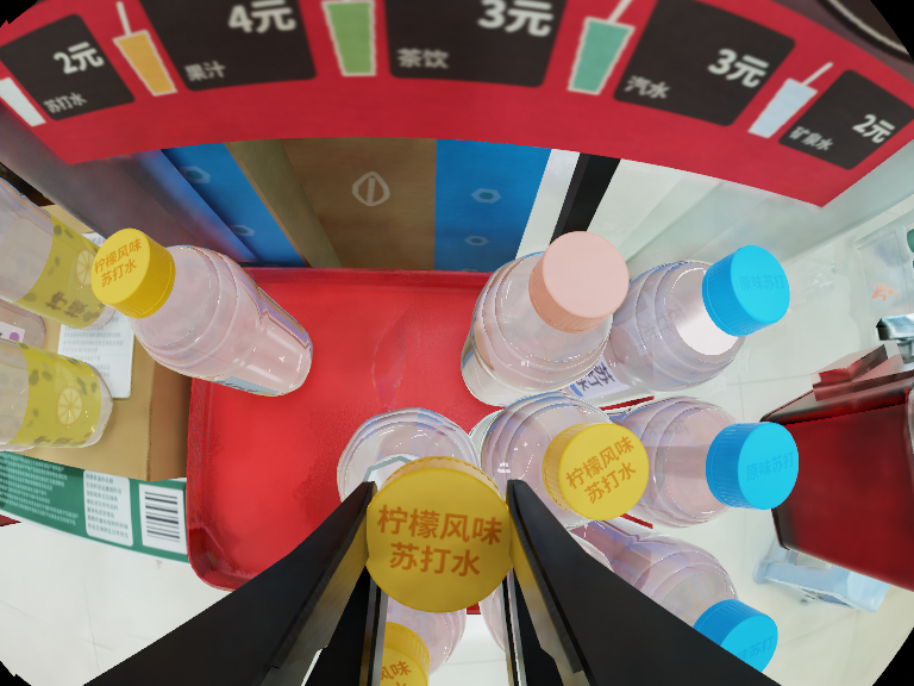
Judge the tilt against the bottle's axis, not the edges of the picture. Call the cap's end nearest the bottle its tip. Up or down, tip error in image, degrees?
Up 2°
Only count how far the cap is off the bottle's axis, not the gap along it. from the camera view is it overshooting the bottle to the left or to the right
to the right
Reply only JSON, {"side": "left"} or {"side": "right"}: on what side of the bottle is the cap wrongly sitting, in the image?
{"side": "right"}
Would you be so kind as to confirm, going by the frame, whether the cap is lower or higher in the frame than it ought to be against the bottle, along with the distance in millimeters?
Lower, 1.4 mm
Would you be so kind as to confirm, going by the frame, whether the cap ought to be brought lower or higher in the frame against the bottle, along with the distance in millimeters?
Higher, 1.4 mm
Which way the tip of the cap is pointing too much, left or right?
It points too much to the right.
